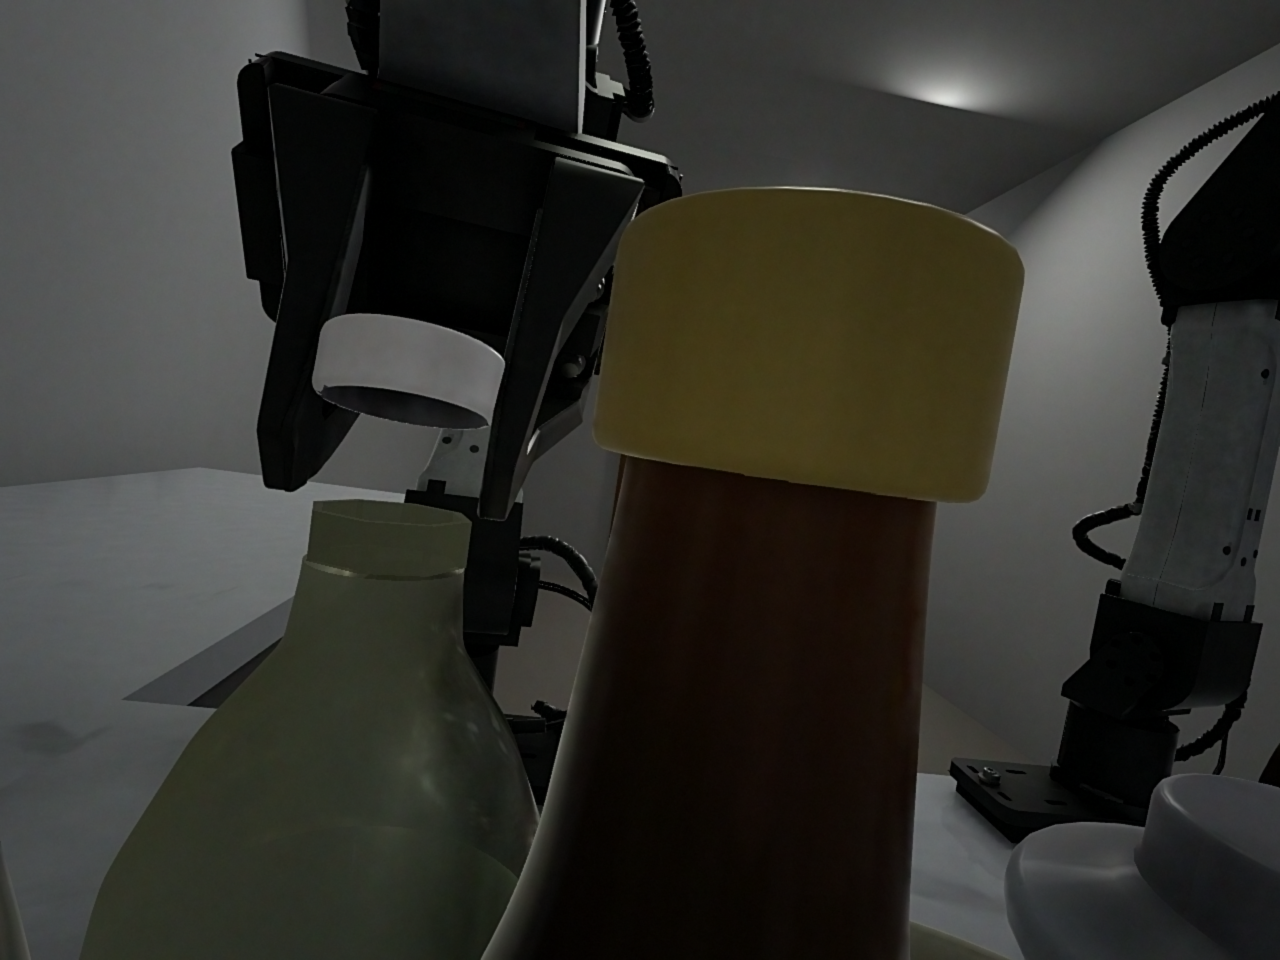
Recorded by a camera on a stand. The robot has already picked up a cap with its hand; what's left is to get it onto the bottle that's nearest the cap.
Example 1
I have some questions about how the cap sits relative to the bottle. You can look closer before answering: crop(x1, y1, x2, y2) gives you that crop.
crop(200, 290, 510, 600)
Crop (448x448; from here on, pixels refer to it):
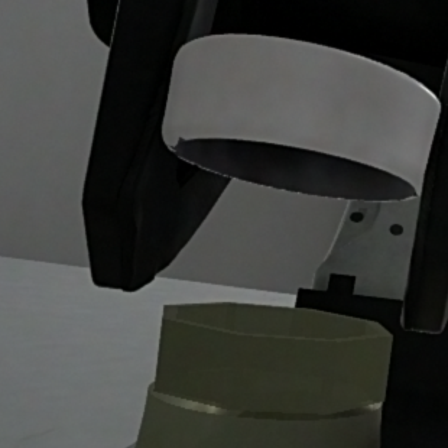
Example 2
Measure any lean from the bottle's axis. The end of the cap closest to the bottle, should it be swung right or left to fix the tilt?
It should be swung right.
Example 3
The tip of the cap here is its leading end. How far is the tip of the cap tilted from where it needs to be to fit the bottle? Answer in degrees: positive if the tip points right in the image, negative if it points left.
-2.6°
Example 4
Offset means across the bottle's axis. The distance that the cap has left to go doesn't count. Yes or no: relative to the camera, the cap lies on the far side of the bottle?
Yes
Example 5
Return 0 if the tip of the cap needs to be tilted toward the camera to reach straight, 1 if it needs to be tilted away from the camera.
1
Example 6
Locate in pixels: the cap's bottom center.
[299, 173]
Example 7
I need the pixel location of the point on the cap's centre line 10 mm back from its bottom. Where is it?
[313, 94]
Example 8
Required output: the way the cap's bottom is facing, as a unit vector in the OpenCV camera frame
[-0.12, 0.98, -0.14]
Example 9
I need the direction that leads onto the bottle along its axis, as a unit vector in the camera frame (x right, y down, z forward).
[-0.14, 0.99, 0.06]
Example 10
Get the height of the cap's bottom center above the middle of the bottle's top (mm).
17 mm
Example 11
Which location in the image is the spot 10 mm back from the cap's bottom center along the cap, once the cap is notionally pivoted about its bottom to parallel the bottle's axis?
[309, 90]
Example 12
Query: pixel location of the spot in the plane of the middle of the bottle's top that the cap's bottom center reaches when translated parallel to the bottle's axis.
[282, 312]
